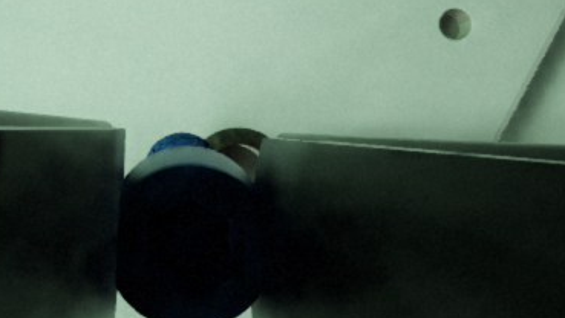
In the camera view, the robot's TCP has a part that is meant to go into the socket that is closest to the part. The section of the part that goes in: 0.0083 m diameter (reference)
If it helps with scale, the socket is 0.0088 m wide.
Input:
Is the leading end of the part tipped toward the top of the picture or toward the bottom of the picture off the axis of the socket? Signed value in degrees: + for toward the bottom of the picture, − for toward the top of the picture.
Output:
-10.1
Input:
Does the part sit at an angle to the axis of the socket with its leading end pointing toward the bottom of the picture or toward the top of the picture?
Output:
Up
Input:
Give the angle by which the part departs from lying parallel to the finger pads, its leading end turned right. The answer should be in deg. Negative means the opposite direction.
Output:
1.0
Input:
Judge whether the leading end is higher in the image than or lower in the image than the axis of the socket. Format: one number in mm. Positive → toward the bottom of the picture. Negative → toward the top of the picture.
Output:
-2
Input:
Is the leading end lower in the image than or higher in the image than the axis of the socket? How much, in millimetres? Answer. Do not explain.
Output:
2 mm higher
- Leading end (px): (181, 169)
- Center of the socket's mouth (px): (238, 181)
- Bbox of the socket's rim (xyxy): [201, 144, 276, 219]
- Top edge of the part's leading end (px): (181, 131)
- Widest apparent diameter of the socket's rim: 76 px
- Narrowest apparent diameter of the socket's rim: 74 px
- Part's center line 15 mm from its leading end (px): (184, 203)
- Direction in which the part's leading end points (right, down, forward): [0.05, -0.08, 1.00]
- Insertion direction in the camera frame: [0.05, 0.09, 0.99]
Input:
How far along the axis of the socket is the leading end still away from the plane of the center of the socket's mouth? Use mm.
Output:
Hard to tell from nearly end-on: about 0 to 11 mm. A look from the side would settle it.
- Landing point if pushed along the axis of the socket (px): (181, 167)
